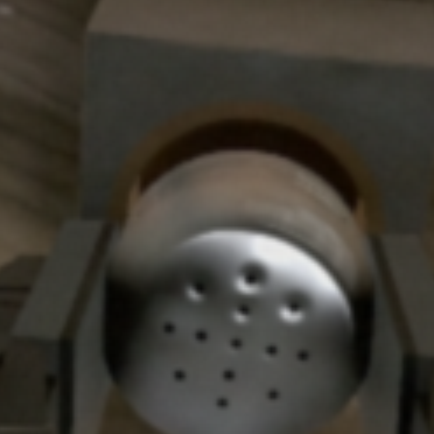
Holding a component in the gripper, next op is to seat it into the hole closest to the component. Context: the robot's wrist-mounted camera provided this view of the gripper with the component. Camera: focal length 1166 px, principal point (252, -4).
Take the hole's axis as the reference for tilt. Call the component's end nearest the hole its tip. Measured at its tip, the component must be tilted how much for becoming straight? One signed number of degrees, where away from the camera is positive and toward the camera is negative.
-10°
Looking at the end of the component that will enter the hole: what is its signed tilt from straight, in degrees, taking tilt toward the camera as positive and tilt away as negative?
-10°
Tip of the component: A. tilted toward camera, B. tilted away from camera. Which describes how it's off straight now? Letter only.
B
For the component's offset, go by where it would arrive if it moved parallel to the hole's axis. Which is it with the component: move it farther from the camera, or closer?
Move it farther from the camera, 3.7 mm.
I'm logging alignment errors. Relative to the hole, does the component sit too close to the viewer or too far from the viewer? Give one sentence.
It sits too close to the viewer.
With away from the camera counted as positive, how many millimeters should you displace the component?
3.7 mm
